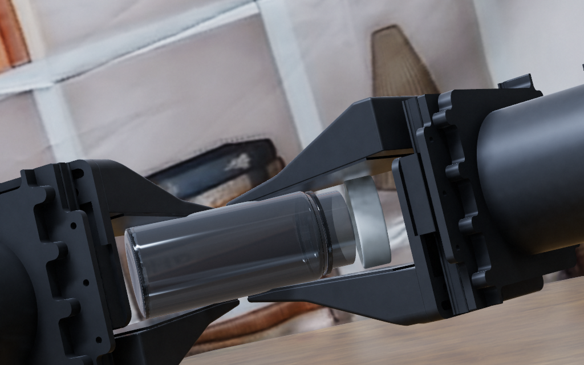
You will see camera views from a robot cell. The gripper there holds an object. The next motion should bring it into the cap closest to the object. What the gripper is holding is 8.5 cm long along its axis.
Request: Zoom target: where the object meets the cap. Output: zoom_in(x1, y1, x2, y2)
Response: zoom_in(120, 0, 480, 360)
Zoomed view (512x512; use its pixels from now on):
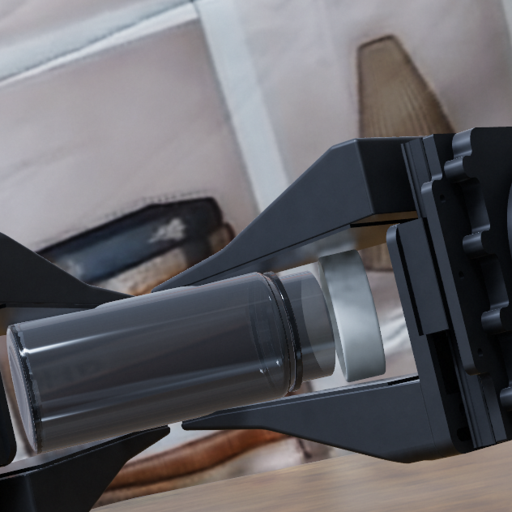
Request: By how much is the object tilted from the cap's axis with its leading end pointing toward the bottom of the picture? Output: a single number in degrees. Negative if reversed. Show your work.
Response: Leading end at (318, 323)
50 mm back along its center line: (145, 361)
If it were straight, that would be at (144, 363)
The difference has a component of 1.3 px toward the top of the picture
At about 3.61 px/mm, that's 1.3 / 3.61 = 0.4 mm
Its rear end leans asin(0.4 / 50) = 0° that way
Final answer: 0
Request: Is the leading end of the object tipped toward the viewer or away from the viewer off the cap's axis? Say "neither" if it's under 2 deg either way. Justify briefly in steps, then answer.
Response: If it were straight, the object would be seen about 87° from end-on
It's seen about 76° from end-on
Its rear end leans 87 - 76 = 11° toward the viewer, so its leading end points away from the viewer
Final answer: Away
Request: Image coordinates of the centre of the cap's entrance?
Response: (332, 320)
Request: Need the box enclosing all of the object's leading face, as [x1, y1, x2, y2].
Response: [301, 270, 335, 376]
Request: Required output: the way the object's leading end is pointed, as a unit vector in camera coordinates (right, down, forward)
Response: [0.96, -0.21, 0.21]
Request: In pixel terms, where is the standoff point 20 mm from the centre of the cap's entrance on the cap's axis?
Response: (262, 336)
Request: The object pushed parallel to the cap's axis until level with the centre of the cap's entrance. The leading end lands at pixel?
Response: (330, 320)
